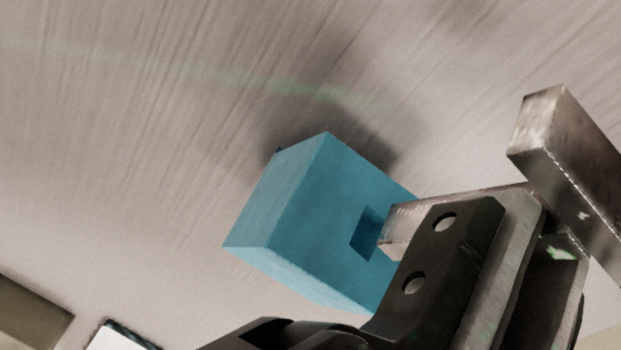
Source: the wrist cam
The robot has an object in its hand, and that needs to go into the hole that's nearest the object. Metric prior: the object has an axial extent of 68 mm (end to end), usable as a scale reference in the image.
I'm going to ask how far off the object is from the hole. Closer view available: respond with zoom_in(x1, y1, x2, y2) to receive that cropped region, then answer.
zoom_in(310, 160, 450, 300)
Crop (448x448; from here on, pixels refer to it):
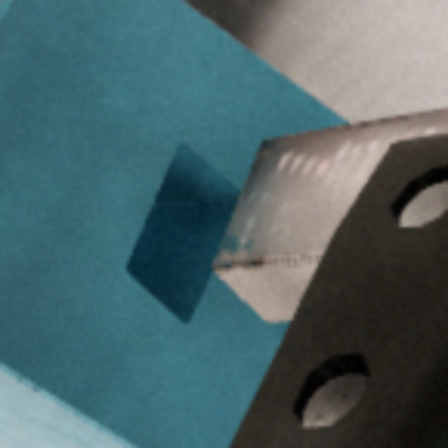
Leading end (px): (263, 230)
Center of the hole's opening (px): (184, 232)
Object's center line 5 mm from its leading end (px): (299, 227)
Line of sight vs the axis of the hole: 32°
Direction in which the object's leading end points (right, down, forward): [-0.50, 0.14, 0.86]
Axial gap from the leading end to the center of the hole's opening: 21.6 mm
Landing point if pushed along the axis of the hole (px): (141, 235)
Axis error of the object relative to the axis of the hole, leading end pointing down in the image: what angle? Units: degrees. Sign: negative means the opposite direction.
+1
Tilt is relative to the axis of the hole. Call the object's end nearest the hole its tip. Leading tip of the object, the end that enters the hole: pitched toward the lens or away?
Toward the lens
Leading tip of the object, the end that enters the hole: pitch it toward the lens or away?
Away
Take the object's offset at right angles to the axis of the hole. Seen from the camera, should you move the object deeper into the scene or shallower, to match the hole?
Deeper
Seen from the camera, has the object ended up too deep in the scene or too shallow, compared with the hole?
Too shallow
